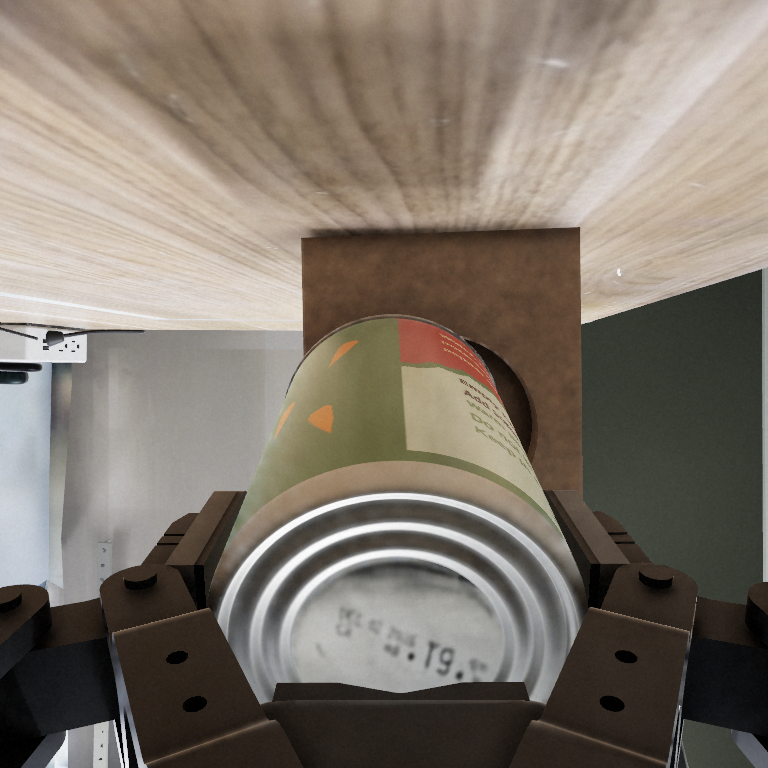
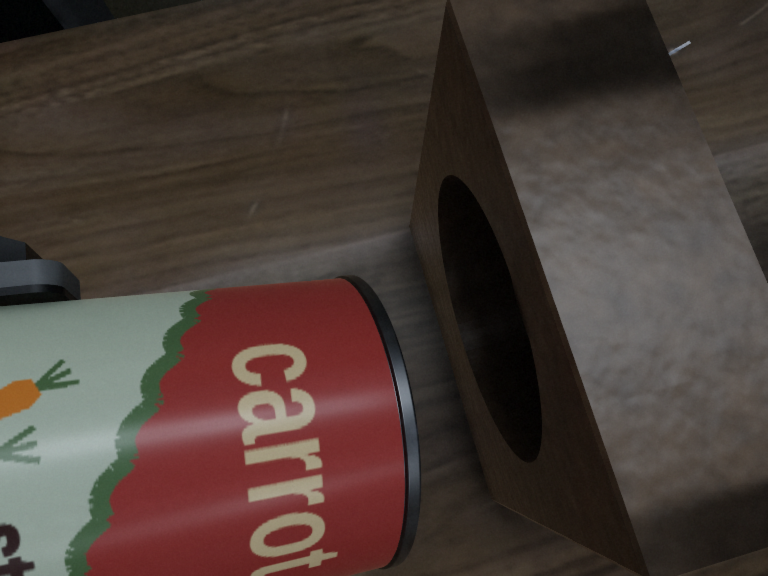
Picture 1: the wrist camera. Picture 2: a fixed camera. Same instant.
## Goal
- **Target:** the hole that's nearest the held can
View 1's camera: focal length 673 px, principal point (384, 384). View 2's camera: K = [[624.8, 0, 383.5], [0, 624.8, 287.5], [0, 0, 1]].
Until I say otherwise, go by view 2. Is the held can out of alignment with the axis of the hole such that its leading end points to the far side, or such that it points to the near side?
far side
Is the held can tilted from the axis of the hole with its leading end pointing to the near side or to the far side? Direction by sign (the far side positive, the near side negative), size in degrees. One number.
+17
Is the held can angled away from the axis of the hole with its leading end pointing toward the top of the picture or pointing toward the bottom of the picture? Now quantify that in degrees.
7° down
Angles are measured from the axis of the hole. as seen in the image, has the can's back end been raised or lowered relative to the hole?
it's been raised.
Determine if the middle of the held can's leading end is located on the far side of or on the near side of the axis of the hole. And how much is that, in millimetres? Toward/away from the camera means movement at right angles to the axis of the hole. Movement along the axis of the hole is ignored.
5.1 mm to the far side
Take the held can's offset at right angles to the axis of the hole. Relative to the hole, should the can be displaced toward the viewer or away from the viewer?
Toward the viewer
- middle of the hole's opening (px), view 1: (440, 429)
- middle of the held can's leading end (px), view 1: (392, 419)
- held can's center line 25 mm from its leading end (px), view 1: (392, 454)
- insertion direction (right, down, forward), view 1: [0.11, -0.03, 0.99]
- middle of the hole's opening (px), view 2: (481, 317)
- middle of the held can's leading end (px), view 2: (363, 415)
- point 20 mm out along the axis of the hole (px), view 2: (399, 340)
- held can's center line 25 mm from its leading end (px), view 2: (256, 433)
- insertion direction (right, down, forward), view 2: [0.96, -0.26, 0.08]
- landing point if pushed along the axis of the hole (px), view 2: (495, 378)
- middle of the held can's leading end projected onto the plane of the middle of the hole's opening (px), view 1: (400, 412)
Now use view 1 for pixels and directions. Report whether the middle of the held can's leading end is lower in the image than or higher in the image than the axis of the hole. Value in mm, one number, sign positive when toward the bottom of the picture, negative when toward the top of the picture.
-6.1
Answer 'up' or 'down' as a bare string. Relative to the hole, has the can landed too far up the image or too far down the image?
up
